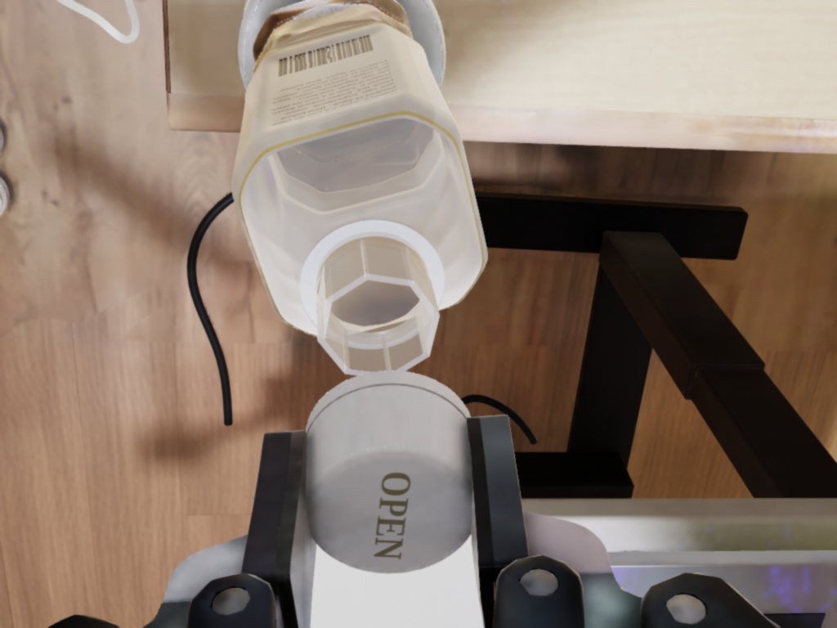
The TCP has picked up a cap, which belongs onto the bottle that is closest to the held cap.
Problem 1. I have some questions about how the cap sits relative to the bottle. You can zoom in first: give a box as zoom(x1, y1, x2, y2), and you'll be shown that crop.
zoom(200, 190, 540, 530)
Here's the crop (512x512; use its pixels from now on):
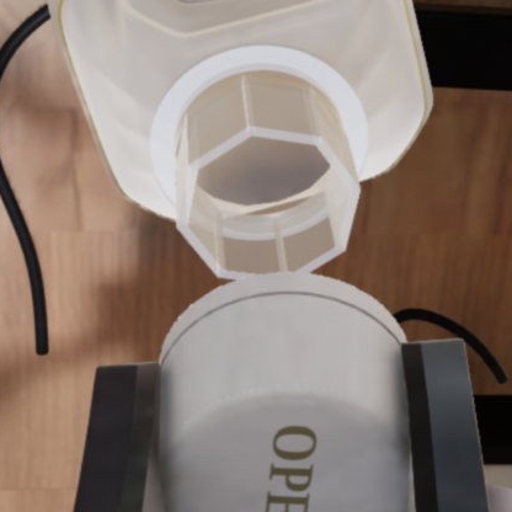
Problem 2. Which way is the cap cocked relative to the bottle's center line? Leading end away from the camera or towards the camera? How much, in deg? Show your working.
If it were straight, the cap would be seen about 35° from end-on
It's seen about 40° from end-on
Its rear end leans 40 - 35 = 5° away from the camera, so its leading end points towards the camera
Answer: Towards, 5 degrees
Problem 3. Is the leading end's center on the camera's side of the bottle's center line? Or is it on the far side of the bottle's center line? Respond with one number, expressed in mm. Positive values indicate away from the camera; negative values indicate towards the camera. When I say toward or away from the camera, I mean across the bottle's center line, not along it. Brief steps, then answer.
Leading end at (285, 371), bottle at (268, 208)
Gap along the axis ≈ 29.7 mm
Pushed straight on, it lands at (268, 249)
Its miss has a component of 40.6 px away from the camera
Scale that way ≈ 6.23 px/mm
Offset = 40.6 / 6.23 = 6.5 mm
Answer: 6.5
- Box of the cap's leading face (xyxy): [159, 270, 411, 464]
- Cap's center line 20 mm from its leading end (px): (287, 487)
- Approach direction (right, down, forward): [-0.10, -0.47, 0.88]
